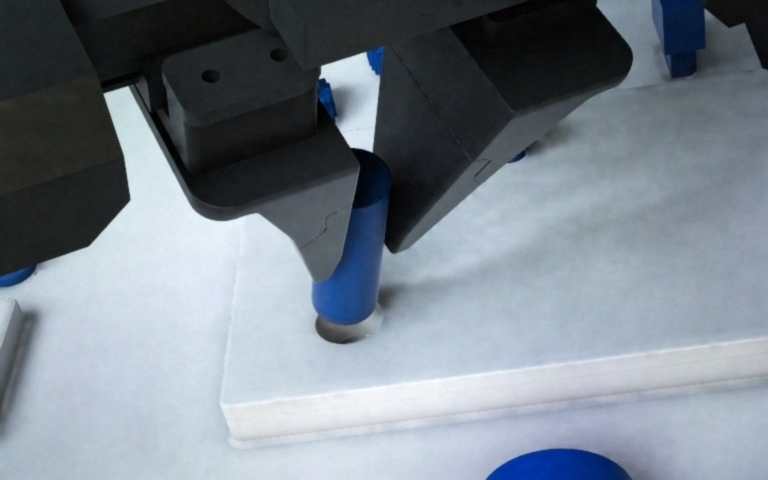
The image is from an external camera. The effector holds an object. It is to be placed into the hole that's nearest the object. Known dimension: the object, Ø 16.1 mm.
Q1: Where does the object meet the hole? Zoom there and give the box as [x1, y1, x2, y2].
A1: [220, 160, 480, 420]
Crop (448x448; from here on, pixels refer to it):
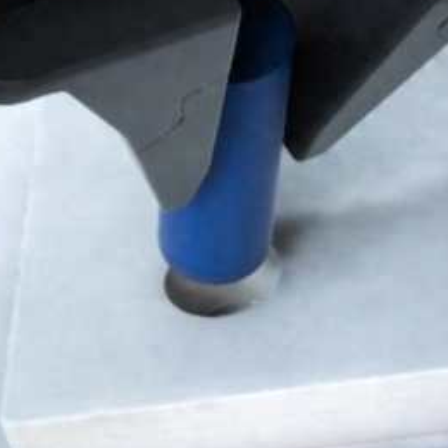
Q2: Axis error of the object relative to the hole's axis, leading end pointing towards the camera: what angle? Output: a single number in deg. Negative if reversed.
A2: -19
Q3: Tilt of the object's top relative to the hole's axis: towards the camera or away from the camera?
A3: towards
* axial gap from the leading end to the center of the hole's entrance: 7 mm
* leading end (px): (214, 237)
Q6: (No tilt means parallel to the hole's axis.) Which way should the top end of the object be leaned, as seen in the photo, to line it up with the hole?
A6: Left
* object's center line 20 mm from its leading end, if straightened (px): (184, 129)
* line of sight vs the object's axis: 31°
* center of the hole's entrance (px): (222, 273)
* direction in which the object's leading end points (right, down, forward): [-0.06, 0.56, 0.83]
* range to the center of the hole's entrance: 33.3 cm
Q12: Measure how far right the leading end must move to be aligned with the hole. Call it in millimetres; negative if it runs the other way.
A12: 0
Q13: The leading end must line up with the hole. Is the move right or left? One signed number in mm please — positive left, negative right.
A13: 0
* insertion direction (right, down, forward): [0.18, 0.76, 0.63]
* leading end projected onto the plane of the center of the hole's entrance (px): (224, 274)
